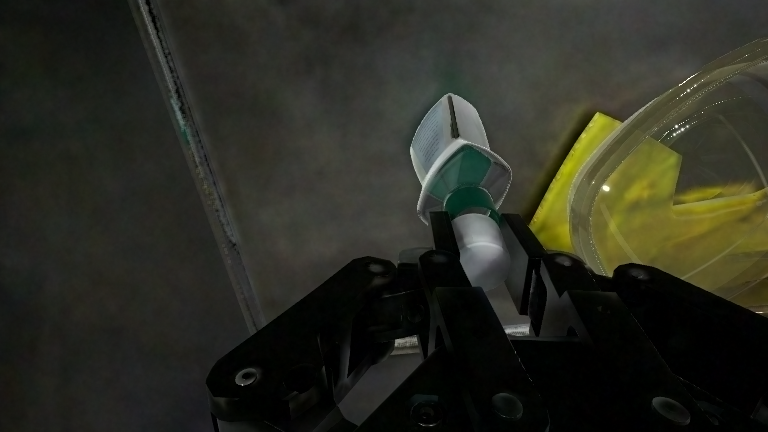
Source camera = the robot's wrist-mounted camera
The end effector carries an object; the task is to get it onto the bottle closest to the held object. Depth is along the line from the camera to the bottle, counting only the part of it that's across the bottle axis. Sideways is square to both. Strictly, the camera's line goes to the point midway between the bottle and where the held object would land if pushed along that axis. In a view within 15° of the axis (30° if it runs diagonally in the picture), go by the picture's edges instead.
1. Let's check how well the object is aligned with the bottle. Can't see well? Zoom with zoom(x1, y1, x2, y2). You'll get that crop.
zoom(420, 170, 520, 270)
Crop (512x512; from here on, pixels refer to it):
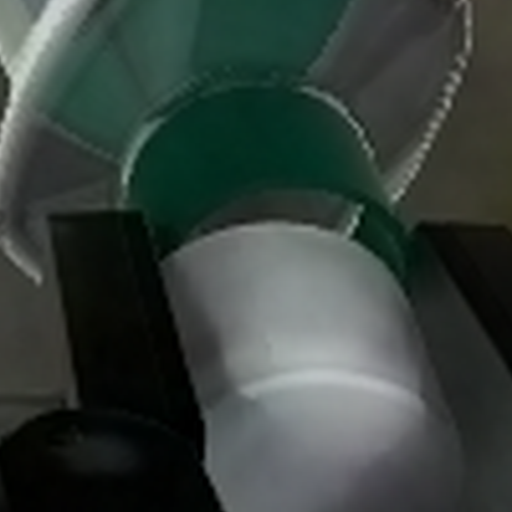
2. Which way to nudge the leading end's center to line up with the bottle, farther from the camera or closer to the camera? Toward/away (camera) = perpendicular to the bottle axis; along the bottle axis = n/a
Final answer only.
Closer
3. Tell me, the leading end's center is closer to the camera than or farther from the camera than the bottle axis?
Farther
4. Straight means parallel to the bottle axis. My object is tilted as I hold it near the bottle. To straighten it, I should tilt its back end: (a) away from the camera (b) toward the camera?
b
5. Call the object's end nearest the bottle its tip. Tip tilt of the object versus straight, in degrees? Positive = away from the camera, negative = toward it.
-5°
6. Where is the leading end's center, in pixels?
(258, 349)
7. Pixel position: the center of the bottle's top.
(282, 297)
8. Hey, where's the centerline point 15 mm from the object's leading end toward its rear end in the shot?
(294, 475)
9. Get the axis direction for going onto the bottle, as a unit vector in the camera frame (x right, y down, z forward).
[0.02, -0.47, 0.88]
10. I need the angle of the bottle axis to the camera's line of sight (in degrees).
31 deg
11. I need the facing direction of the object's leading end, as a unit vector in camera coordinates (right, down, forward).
[0.00, -0.54, 0.84]
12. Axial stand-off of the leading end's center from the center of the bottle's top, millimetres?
1 mm
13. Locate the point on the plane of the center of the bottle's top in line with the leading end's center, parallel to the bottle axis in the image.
(256, 342)
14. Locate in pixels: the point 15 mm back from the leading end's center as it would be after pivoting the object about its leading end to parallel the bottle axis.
(293, 460)
